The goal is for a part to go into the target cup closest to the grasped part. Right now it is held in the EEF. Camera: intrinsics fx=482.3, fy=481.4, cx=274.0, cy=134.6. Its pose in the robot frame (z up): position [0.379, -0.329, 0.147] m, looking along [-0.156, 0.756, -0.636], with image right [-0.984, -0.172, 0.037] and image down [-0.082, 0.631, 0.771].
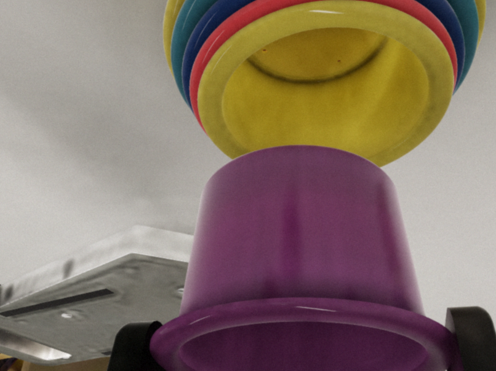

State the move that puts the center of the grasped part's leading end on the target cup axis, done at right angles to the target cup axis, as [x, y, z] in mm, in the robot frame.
[-5.8, -11.8, 0.0]
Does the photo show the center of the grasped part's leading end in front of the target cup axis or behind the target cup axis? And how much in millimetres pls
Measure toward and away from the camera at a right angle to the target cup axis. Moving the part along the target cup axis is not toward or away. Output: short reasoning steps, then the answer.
Leading end at [298, 198], target cup at [325, 113]
Gap along the axis ≈ 18.8 mm
Pushed straight in, it lands at [293, 140]
Its miss has a component of 23.1 px away from the viewer
Scale that way ≈ 2.42 px/mm
Offset = 23.1 / 2.42 = 9.5 mm
Final answer: behind, 9.5 mm
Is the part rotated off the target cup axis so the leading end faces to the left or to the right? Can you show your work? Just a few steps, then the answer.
Leading end at [298, 198]
30 mm back along its center line: [300, 319]
If it were straight, that would be at [308, 320]
The difference has a component of 7.3 px to the left
At about 4.77 px/mm, that's 7.3 / 4.77 = 1.5 mm
Its rear end leans asin(1.5 / 30) = 3° that way, so its leading end points to the right
Final answer: right
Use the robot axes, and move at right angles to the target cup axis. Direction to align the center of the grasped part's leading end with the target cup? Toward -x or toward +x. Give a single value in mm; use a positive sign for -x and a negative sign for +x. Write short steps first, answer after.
Move to the right ≈ 9.0 mm, along [-0.96, -0.29, 0.00]
Move away from the viewer ≈ -9.6 mm, along [-0.29, 0.96, 0.00]
x: 9.0 × -0.96 + -9.6 × -0.29 = -5.9 mm
Final answer: 5.9
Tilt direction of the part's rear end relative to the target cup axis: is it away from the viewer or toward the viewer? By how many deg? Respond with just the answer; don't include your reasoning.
toward, 1 degree
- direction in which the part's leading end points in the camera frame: [0.02, -0.76, 0.65]
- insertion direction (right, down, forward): [-0.04, -0.77, 0.64]
